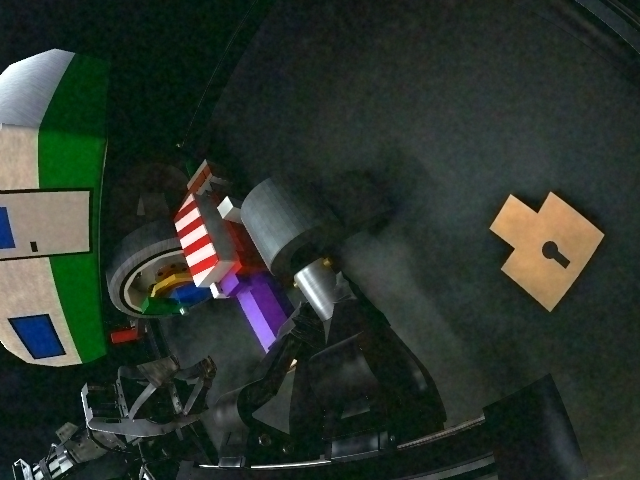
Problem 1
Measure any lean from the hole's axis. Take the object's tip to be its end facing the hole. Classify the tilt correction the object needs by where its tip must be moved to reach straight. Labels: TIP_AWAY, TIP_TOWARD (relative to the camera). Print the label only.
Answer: TIP_AWAY

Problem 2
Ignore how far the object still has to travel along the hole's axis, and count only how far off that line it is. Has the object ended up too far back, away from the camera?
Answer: No

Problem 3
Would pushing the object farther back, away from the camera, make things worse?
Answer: No

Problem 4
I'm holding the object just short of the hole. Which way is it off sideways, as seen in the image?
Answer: Left.
